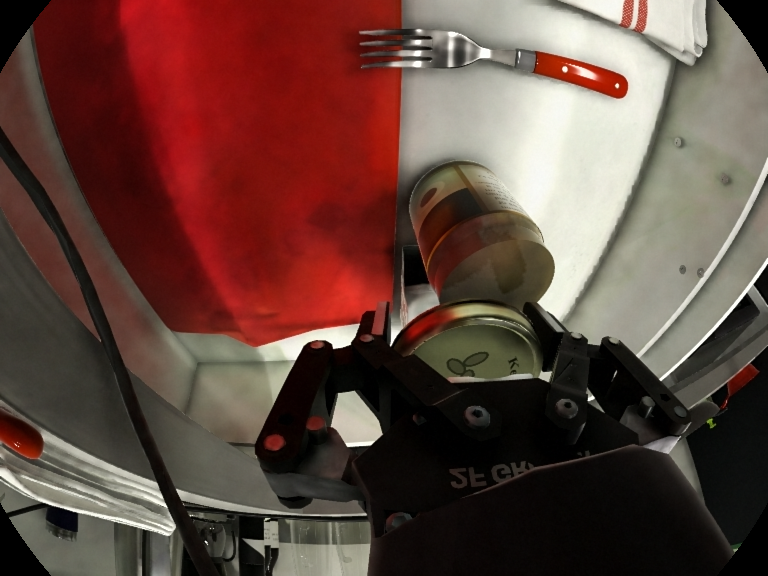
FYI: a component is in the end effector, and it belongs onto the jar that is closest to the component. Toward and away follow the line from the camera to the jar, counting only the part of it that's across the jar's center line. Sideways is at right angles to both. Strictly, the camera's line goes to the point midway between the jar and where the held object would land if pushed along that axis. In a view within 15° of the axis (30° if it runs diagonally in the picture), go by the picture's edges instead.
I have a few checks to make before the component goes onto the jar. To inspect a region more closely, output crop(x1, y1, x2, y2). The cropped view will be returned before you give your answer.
crop(290, 160, 620, 490)
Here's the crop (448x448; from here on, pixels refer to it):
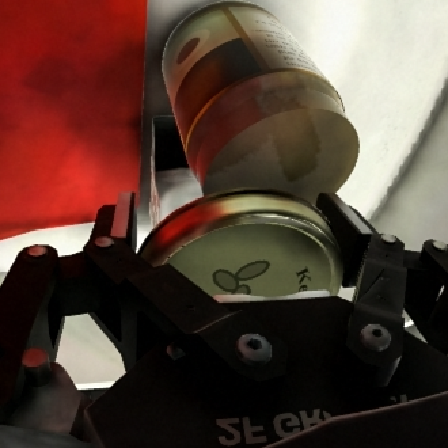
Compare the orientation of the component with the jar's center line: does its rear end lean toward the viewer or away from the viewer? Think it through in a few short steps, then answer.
If it were straight, the component would be seen about 64° from end-on
It's seen about 45° from end-on
Its rear end leans 64 - 45 = 19° toward the viewer, so its leading end points away from the viewer
Final answer: Toward
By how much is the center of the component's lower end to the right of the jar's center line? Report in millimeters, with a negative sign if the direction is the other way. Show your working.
Leading end at [237, 277], jar at [284, 175]
Gap along the axis ≈ 33.6 mm
Pushed straight on, it lands at [216, 204]
Its miss has a component of 74.1 px to the left
Scale that way ≈ 2.5 px/mm
Offset = 74.1 / 2.5 = 29.6 mm
Final answer: -29.6
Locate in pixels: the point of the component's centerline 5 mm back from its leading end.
[239, 287]
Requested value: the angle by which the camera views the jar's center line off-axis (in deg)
53°
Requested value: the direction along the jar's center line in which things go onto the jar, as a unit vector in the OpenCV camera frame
[-0.09, -0.72, 0.68]
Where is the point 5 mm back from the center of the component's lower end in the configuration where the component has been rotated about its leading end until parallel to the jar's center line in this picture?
[240, 289]
